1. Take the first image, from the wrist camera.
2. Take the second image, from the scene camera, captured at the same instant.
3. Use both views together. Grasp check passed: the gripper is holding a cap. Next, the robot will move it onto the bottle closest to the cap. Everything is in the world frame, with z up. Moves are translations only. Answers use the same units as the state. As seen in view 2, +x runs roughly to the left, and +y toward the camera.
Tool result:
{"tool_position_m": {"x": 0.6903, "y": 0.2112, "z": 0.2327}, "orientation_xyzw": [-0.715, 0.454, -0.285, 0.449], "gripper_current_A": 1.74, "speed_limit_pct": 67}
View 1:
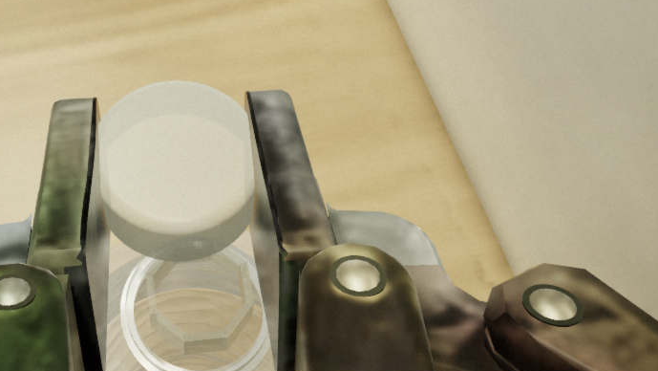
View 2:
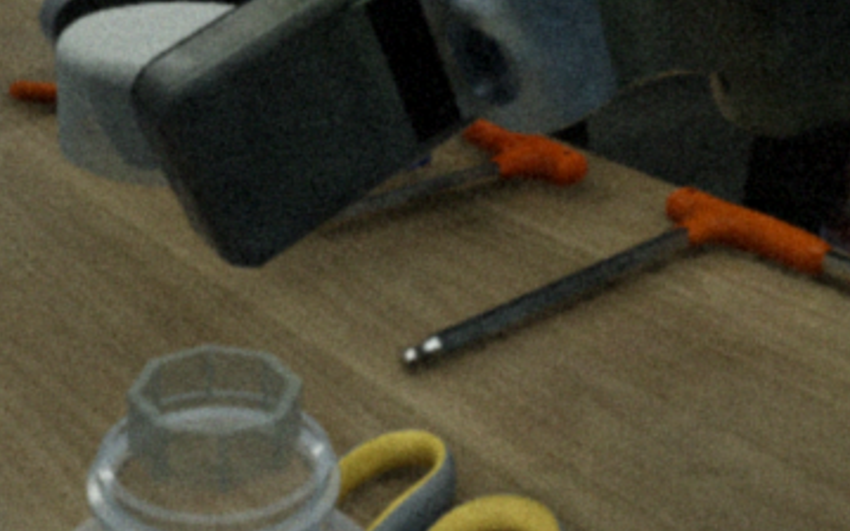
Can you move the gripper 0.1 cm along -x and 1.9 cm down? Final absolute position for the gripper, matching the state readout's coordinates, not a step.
{"x": 0.6893, "y": 0.2112, "z": 0.2137}
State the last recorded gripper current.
1.74 A
